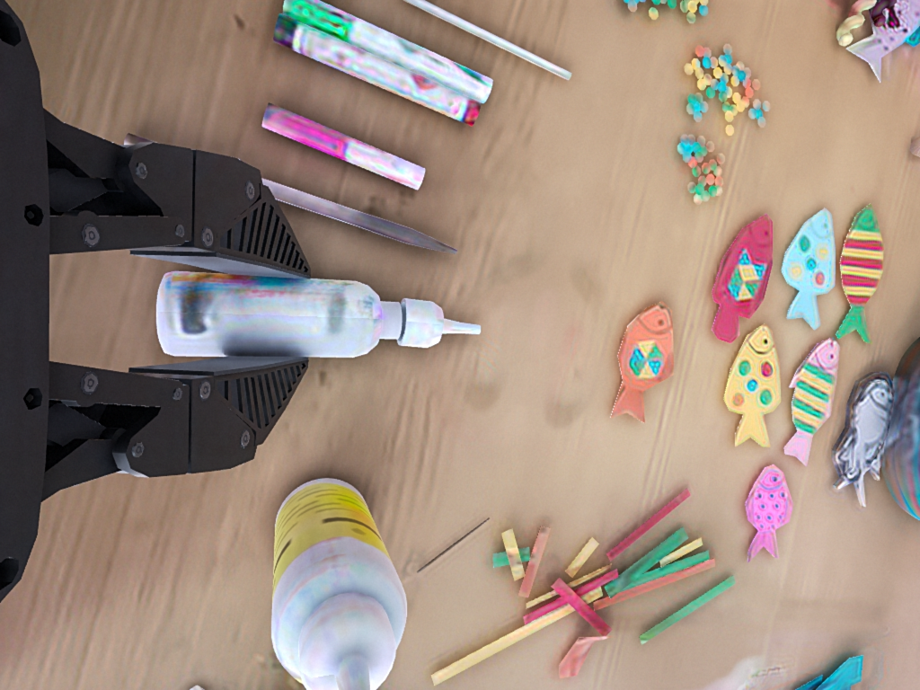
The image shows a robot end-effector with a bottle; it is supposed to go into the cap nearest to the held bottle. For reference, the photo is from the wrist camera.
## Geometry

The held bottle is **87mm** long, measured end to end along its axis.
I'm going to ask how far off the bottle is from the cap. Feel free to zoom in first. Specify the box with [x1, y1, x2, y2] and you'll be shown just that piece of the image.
[280, 220, 450, 390]
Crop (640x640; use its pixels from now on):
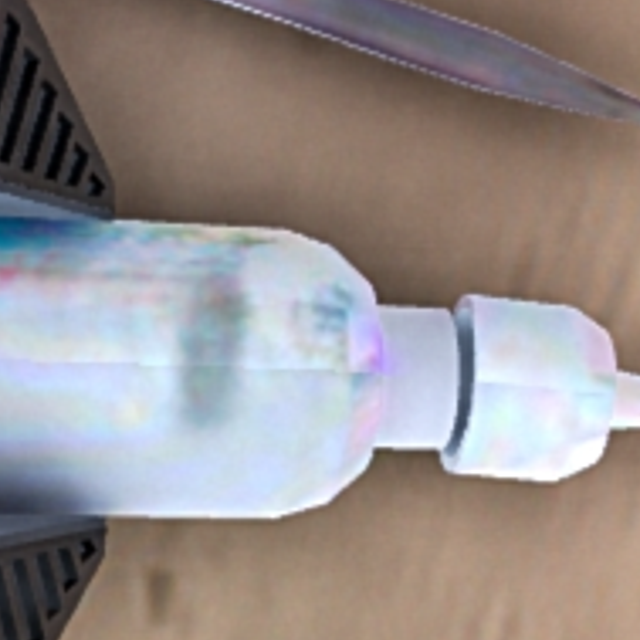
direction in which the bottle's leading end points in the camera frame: [0.94, 0.01, 0.34]
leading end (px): (442, 378)
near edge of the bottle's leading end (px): (458, 380)
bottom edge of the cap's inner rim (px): (449, 458)
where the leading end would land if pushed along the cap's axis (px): (457, 380)
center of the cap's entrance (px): (457, 383)
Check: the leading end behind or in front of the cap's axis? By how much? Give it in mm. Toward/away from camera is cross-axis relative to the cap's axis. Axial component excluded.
behind, 0.1 mm
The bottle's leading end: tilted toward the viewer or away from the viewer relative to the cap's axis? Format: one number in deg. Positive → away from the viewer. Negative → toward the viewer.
1
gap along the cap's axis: 1.7 mm
